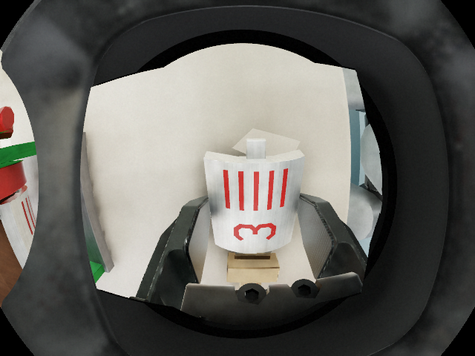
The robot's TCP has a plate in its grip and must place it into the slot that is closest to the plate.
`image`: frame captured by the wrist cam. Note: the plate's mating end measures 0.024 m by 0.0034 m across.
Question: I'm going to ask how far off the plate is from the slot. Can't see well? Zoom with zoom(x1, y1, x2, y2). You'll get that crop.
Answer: zoom(150, 110, 340, 300)
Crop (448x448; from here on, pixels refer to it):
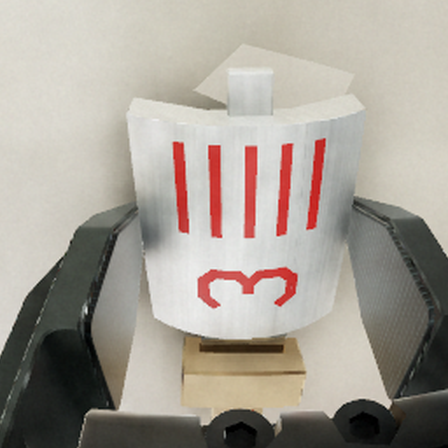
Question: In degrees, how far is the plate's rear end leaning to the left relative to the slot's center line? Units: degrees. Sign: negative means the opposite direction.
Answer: 2
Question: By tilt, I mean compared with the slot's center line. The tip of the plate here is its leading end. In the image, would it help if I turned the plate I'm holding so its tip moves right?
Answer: No
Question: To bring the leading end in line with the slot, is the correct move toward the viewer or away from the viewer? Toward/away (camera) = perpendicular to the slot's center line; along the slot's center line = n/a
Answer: toward
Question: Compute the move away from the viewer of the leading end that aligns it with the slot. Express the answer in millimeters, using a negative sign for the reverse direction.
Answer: -2.1
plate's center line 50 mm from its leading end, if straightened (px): x=259, y=172
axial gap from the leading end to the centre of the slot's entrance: 1.6 mm
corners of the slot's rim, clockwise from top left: x=200, y=343, x=283, y=344, x=285, y=352, x=200, y=352
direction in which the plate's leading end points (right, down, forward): [0.03, 0.89, 0.46]
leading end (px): x=243, y=340
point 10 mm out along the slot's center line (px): x=245, y=320
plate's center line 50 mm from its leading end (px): x=248, y=192
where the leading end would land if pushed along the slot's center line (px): x=243, y=344
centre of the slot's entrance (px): x=242, y=348
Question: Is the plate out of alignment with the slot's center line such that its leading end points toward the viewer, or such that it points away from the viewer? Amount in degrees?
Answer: away, 13°
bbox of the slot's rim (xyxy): [200, 343, 285, 352]
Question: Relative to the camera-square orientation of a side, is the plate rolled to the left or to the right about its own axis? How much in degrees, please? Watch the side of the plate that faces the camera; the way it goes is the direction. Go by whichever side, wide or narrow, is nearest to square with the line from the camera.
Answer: right, 5°
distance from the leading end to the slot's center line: 2.1 mm
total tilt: 14°
